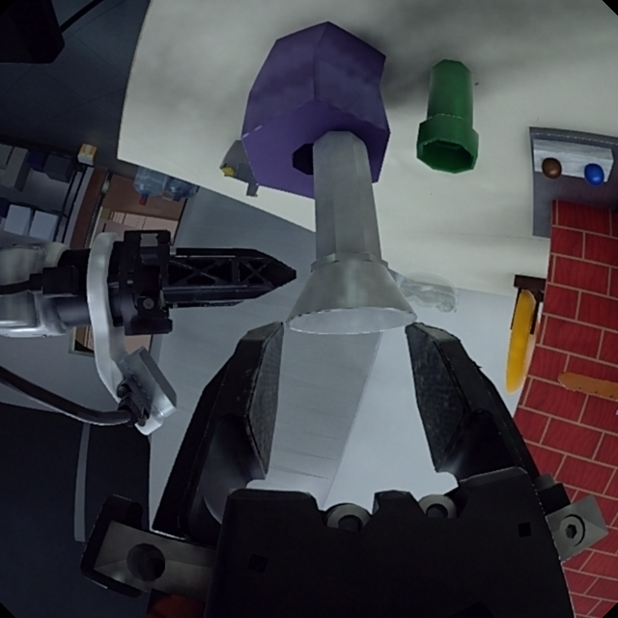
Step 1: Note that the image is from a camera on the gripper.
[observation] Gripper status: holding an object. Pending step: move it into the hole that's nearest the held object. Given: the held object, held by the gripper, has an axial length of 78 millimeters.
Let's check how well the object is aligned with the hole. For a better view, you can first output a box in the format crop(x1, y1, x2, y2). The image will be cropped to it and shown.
crop(190, 50, 510, 370)
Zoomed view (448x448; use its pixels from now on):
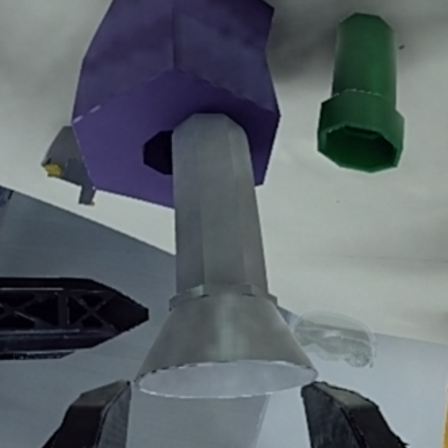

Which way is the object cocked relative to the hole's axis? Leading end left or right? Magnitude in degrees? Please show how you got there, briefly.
Leading end at (207, 136)
50 mm back along its center line: (220, 275)
If it were straight, that would be at (218, 278)
The difference has a component of 1.5 px right
At about 3.87 px/mm, that's 1.5 / 3.87 = 0.4 mm
Its rear end leans asin(0.4 / 50) = 0° that way
Answer: 0 degrees

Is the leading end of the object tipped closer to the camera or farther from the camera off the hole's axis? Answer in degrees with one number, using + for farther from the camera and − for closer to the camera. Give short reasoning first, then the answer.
If it were straight, the object would be seen about 47° from end-on
It's seen about 45° from end-on
Its rear end leans 47 - 45 = 2° closer to the camera, so its leading end points farther from the camera
Answer: 2

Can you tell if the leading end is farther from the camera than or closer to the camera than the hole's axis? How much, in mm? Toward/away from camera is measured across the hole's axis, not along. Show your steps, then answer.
Leading end at (207, 136), hole at (177, 153)
Gap along the axis ≈ 1.2 mm
Pushed straight in, it lands at (207, 133)
Its miss has a component of 18.6 px closer to the camera
Scale that way ≈ 1.99 px/mm
Offset = 18.6 / 1.99 = 9.3 mm
Answer: 9.3 mm closer

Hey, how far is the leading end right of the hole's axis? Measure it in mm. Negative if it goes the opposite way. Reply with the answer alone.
10.2

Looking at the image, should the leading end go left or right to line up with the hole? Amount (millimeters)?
10.2 mm left

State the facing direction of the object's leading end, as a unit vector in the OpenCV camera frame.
[-0.01, -0.97, 0.24]

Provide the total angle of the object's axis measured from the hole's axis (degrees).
2
